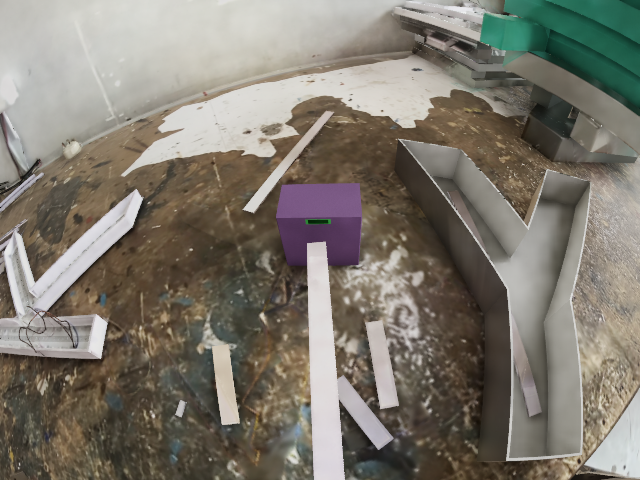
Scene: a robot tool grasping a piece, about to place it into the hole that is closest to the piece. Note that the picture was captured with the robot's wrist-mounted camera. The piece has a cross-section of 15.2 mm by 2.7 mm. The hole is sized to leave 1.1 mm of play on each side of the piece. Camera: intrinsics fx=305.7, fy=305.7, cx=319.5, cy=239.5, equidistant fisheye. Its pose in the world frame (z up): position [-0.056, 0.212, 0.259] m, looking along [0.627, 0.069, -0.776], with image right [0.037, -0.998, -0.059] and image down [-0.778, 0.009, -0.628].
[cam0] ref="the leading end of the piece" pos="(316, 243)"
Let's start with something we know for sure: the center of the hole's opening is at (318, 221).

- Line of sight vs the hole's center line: 48°
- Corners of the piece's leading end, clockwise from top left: (307, 243), (325, 241), (325, 243), (307, 245)
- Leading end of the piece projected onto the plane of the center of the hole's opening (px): (317, 223)
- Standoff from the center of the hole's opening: 22.0 mm
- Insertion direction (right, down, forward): [0.04, -0.78, 0.63]
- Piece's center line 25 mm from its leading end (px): (317, 266)
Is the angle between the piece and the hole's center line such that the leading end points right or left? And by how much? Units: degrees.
Left, 4°
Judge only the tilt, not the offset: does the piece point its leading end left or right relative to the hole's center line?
Left
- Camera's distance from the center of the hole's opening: 26.1 cm
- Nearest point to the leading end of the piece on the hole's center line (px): (317, 241)
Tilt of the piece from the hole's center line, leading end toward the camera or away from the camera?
Away
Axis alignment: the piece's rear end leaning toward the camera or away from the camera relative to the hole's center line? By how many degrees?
Toward, 9°
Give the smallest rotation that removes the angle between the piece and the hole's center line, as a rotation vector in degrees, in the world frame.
[0, -8, -5]
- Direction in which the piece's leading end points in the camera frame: [-0.04, -0.67, 0.74]
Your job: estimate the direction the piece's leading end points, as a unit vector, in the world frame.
[0.99, 0.09, -0.15]
